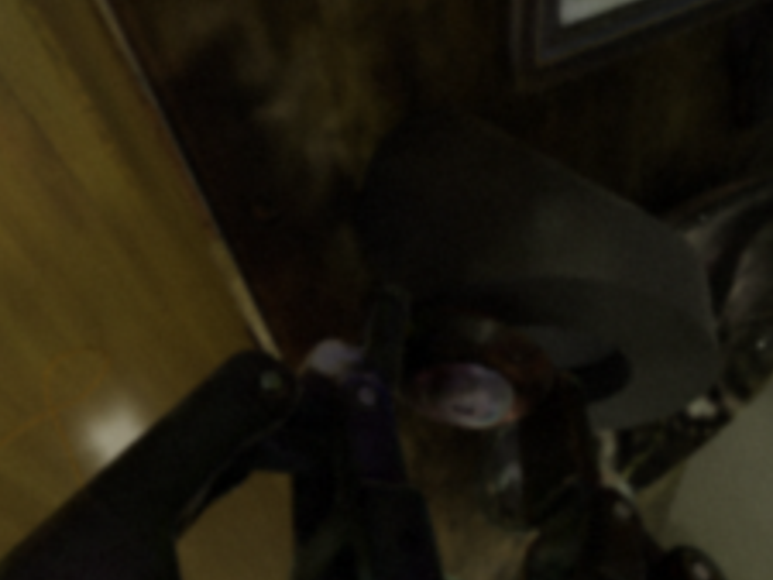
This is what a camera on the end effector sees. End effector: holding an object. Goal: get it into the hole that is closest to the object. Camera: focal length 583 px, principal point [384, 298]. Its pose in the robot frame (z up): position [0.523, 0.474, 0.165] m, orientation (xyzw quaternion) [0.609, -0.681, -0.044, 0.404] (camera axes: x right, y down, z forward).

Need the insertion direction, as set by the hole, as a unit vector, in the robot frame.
[0.33, -0.60, -0.73]
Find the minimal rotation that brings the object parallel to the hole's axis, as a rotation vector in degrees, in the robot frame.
[3, 0, 2]
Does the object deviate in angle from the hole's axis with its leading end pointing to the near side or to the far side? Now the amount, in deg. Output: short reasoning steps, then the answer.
Leading end at [468, 329]
20 mm back along its center line: [456, 392]
If it were straight, that would be at [460, 394]
The difference has a component of 1.0 px to the near side
At about 1.67 px/mm, that's 1.0 / 1.67 = 0.6 mm
Its rear end leans asin(0.6 / 20) = 2° that way, so its leading end points to the far side
So: far side, 2 deg
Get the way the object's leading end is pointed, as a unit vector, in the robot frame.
[0.31, -0.65, -0.70]
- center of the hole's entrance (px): [540, 371]
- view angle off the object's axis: 57 deg
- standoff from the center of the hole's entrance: 2.2 mm
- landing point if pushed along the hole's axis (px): [469, 323]
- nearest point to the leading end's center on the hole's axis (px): [540, 377]
